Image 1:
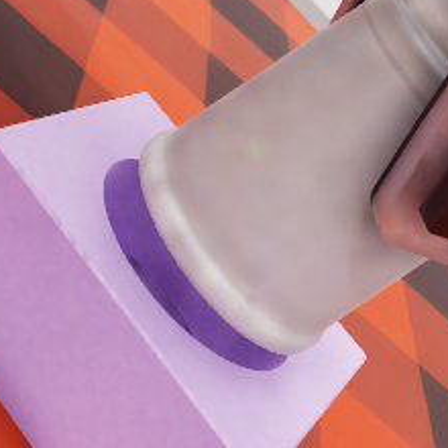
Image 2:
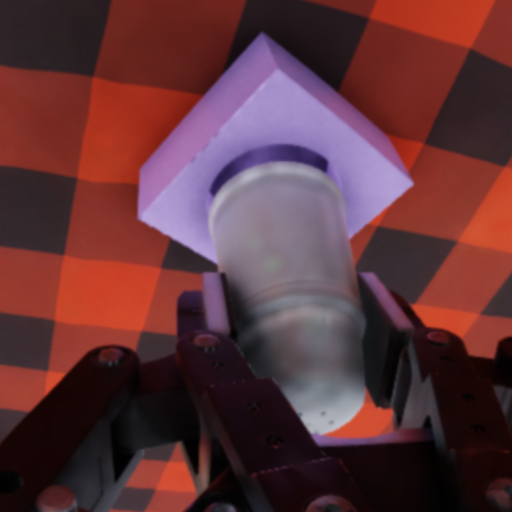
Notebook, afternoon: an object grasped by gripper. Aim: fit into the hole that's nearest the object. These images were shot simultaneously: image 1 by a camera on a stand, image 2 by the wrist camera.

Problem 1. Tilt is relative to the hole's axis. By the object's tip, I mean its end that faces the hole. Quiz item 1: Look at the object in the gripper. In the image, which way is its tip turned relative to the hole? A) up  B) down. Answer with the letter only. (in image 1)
A

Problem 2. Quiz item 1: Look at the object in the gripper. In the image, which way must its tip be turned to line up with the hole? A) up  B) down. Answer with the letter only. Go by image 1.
B

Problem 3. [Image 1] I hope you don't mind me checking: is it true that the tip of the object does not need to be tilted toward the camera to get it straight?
Yes

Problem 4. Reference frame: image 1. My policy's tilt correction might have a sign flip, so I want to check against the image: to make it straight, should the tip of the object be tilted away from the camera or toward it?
The tip should be tilted away from the camera.
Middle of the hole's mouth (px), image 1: (198, 258)
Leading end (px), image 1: (223, 243)
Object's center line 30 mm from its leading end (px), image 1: (369, 144)
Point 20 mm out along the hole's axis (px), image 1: (283, 190)
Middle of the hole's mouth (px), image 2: (275, 202)
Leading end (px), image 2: (276, 214)
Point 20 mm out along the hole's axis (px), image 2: (285, 243)
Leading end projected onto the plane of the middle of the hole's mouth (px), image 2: (274, 203)
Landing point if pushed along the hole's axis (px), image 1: (200, 261)

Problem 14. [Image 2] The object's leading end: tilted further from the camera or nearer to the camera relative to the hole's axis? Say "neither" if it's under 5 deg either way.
neither
